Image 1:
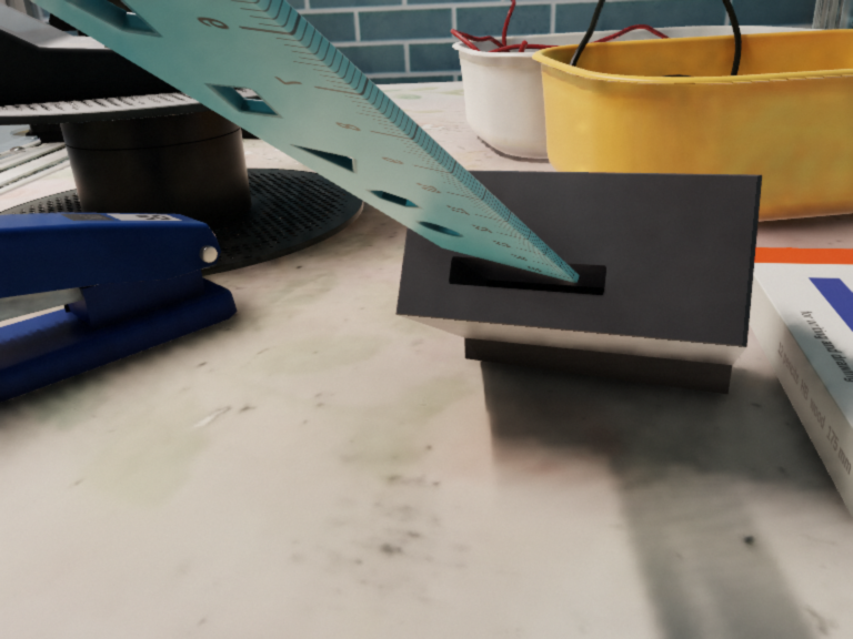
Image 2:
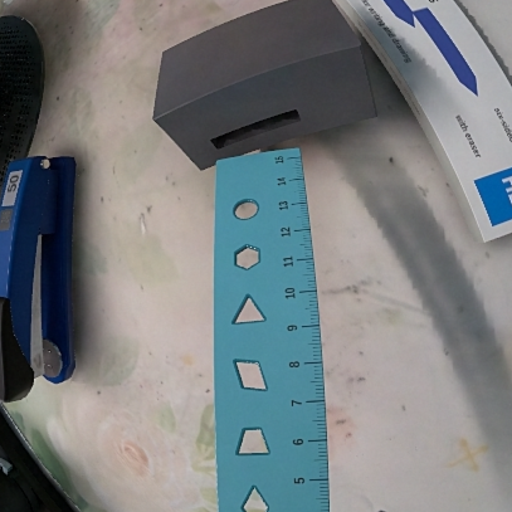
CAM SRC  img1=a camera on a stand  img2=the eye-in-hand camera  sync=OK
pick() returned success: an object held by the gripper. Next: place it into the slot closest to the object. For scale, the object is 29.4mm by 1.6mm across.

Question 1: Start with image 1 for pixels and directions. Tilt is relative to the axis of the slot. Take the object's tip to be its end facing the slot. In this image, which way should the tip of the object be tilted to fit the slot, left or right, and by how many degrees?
Left, 3 degrees
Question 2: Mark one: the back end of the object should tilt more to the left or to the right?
right
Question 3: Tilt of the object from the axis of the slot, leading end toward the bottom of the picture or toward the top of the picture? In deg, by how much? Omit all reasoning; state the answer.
Down, 1 degree
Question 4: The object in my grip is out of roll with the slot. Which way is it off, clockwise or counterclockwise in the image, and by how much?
Clockwise, by 11°.
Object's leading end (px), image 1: (508, 261)
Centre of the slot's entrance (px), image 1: (524, 275)
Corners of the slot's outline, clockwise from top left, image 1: (451, 256), (607, 265), (603, 295), (448, 283)
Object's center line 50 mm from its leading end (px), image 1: (398, 183)
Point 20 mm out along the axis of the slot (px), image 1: (502, 256)
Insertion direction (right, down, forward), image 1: [0.34, 0.12, 0.93]
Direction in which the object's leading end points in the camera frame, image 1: [0.40, 0.14, 0.91]
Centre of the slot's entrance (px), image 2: (255, 129)
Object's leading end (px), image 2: (257, 154)
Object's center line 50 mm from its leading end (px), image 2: (263, 280)
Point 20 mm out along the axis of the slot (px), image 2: (260, 165)
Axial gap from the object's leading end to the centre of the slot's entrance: 14.2 mm
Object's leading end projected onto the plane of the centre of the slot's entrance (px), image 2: (254, 129)
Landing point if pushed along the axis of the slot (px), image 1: (523, 274)
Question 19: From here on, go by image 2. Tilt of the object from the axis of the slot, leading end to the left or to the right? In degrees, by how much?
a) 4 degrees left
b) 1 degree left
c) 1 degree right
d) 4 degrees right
d
